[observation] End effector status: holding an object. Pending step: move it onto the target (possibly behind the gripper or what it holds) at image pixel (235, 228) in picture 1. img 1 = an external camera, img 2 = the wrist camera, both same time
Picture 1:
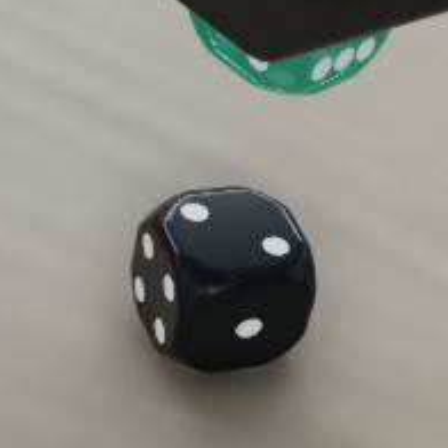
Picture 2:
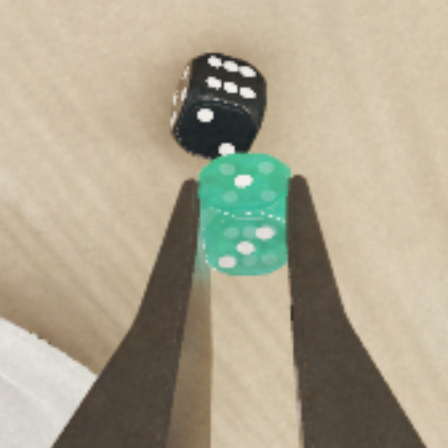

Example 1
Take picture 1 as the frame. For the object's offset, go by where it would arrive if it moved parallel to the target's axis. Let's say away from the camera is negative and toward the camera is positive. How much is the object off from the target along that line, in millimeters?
-7.0 mm

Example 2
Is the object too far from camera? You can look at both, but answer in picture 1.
Yes

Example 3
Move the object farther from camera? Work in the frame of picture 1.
No
